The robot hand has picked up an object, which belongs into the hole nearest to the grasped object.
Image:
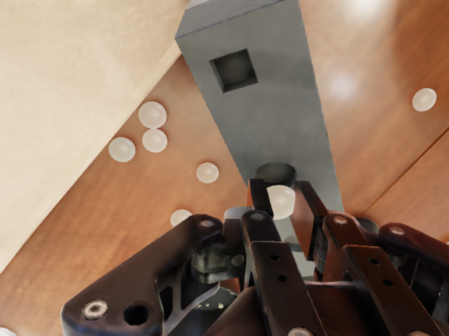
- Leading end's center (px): (276,196)
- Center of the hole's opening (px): (275,177)
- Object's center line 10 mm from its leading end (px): (278,211)
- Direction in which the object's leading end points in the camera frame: [-0.01, -0.62, 0.79]
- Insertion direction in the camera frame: [0.06, -0.70, 0.71]
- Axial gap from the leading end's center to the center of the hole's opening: 12.0 mm
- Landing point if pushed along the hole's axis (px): (275,179)
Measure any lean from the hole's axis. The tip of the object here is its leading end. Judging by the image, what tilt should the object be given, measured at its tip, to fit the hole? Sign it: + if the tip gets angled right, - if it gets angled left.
5°
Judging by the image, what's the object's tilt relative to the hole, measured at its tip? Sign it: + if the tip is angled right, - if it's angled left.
-5°
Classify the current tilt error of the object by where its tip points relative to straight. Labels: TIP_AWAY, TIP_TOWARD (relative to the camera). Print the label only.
TIP_AWAY
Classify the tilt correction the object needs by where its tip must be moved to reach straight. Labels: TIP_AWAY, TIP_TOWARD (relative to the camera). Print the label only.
TIP_TOWARD
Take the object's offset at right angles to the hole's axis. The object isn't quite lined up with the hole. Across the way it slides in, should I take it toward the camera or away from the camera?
toward
